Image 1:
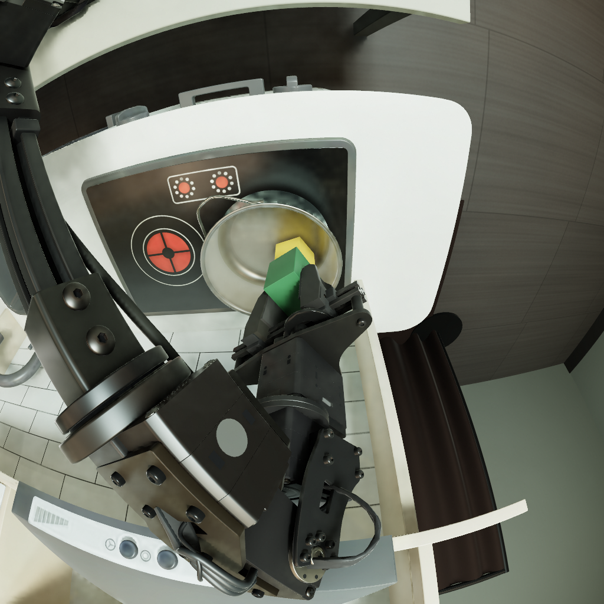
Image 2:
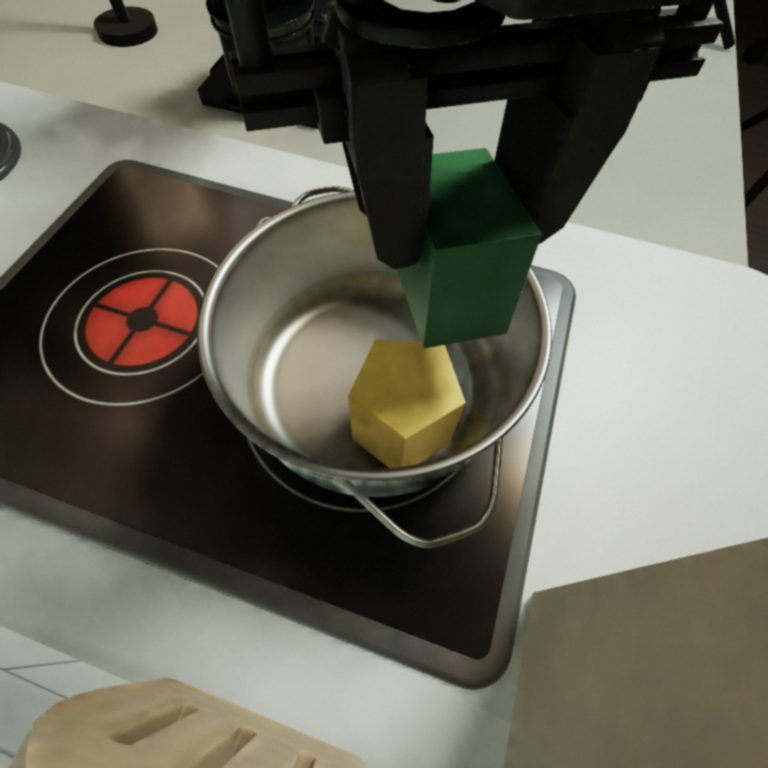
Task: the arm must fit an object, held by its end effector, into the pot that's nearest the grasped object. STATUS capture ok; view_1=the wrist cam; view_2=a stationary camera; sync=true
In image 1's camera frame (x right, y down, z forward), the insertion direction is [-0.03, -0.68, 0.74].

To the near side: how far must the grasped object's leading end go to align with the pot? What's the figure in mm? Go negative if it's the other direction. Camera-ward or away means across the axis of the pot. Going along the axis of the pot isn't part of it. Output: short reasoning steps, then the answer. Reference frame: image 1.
Image 1: leading end at (297,272), pot at (270,269)
Image 2: leading end at (446,295), pot at (375,309)
Let g be the gap along the axis, d the offset away from image 1's camera, and s the offset to the right in image 1
s ≈ 21.8 mm
In image 1 it looks 0.1 mm out along the axis: 0.59 g + 0.8 d - 0.06 s = 0.1
In image 2 it looks 4.6 mm out along the axis: 0.61 g - 0.71 d - 0.35 s = 4.6
Solving: g = 11.9 mm, d = -7.0 mm
Final answer: -7.0

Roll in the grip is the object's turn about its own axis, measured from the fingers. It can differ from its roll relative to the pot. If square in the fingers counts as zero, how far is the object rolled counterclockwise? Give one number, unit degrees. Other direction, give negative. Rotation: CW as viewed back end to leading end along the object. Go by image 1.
-2

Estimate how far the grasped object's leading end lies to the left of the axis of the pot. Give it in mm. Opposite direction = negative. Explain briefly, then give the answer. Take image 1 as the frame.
Leading end at (297,272), pot at (270,269)
Gap along the axis ≈ 11.9 mm
Pushed straight in, it lands at (296,263)
Its miss has a component of 26.2 px right
Scale that way ≈ 1.2 px/mm
Offset = 26.2 / 1.2 = 21.8 mm
Final answer: -21.8

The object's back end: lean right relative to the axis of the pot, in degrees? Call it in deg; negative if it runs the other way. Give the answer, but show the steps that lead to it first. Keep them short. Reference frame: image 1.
Leading end at (297,272)
30 mm back along its center line: (295,294)
If it were straight, that would be at (297,297)
The difference has a component of 2.5 px left
At about 1.4 px/mm, that's 2.5 / 1.4 = 1.8 mm
Its back end leans asin(1.8 / 30) = 3° that way, so its leading end points right
Final answer: -3

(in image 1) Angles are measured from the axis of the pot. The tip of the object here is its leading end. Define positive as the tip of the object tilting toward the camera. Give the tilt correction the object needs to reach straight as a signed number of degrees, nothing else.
5
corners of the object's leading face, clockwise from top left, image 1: (269,262), (296,246), (324,281), (297,296)
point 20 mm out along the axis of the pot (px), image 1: (269,284)
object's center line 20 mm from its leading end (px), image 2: (455,244)
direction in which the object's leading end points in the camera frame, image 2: [-0.01, 0.56, 0.83]
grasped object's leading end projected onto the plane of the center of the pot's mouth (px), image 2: (441,317)
